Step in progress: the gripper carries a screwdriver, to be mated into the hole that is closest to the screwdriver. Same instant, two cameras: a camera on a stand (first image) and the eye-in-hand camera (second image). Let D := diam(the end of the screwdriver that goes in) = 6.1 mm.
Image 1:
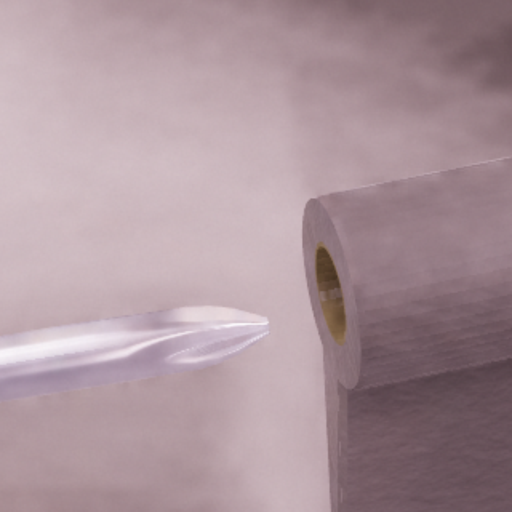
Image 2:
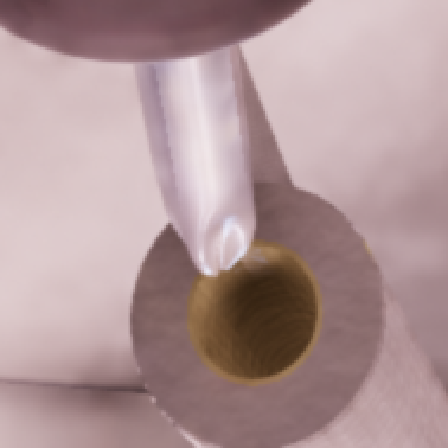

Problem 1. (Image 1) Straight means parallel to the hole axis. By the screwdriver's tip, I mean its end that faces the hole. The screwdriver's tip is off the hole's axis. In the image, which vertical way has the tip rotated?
Down
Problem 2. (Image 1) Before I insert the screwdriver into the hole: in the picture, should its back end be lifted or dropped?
Dropped
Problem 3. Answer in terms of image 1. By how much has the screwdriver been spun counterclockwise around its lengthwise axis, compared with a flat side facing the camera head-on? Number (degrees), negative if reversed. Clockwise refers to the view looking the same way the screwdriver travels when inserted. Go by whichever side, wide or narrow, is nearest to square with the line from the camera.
-27
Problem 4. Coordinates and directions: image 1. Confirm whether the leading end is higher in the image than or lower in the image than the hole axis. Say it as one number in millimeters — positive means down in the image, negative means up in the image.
1.7
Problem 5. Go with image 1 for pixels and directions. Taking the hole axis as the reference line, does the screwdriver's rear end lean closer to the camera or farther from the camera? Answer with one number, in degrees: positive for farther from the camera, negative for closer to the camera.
13
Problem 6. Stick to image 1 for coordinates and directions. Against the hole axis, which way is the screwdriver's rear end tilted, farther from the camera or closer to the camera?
farther
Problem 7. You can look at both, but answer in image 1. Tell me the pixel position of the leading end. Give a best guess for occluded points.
(268, 325)
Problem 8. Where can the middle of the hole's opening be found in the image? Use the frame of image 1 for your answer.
(330, 294)
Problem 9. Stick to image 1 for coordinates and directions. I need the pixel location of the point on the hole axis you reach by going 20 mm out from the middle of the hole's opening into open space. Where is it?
(116, 337)
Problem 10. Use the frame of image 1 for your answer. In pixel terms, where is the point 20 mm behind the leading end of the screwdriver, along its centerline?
(54, 360)
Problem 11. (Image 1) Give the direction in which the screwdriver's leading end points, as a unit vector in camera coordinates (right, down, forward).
[0.97, -0.16, -0.15]
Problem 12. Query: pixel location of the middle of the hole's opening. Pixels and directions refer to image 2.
(254, 310)
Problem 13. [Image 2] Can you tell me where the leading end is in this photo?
(217, 265)
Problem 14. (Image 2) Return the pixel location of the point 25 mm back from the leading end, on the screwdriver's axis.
(185, 60)
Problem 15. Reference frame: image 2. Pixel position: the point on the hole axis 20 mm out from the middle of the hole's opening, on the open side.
(183, 217)
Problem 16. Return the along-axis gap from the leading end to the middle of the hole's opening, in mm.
6.1 mm
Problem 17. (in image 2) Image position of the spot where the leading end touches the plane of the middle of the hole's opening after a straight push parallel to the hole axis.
(237, 291)
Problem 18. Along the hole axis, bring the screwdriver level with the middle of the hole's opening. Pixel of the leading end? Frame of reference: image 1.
(332, 312)
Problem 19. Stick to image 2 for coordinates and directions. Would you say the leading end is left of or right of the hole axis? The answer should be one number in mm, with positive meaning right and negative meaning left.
-1.1
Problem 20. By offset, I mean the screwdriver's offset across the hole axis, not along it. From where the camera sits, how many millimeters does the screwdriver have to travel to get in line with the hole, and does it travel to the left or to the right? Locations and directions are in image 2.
1.1 mm, to the right
